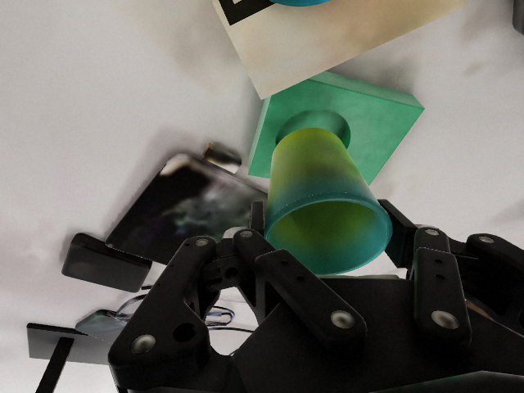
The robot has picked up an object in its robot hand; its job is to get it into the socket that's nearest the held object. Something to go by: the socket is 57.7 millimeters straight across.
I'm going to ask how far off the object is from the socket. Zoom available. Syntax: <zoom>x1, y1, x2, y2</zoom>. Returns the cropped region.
<zoom>170, 50, 410, 290</zoom>
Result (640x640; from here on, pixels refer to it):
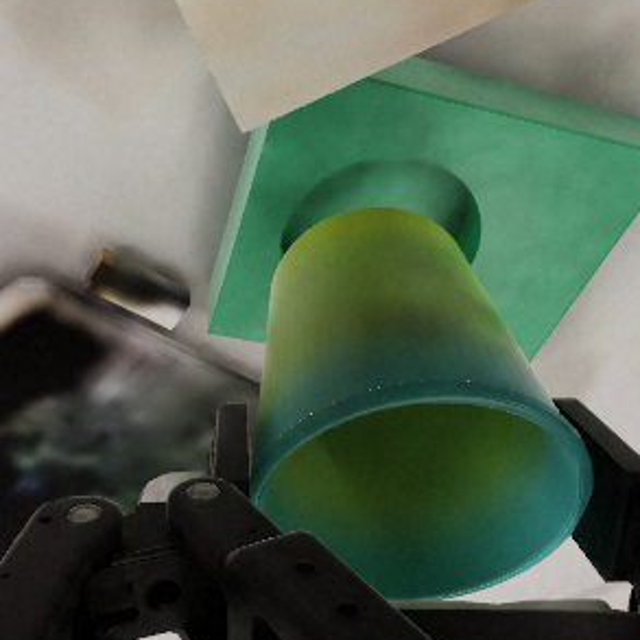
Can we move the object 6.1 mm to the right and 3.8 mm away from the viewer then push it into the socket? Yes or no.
No. Swing the object's back end 3 degrees away from the viewer, pivoting on its leading end. Then make that move, and guide it straight in.
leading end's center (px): (366, 289)
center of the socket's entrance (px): (379, 248)
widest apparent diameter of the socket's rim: 206 px
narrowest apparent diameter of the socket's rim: 162 px
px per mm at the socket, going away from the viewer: 2.8
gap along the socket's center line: 20.9 mm
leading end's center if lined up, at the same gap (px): (391, 293)
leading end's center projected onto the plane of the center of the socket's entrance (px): (356, 244)
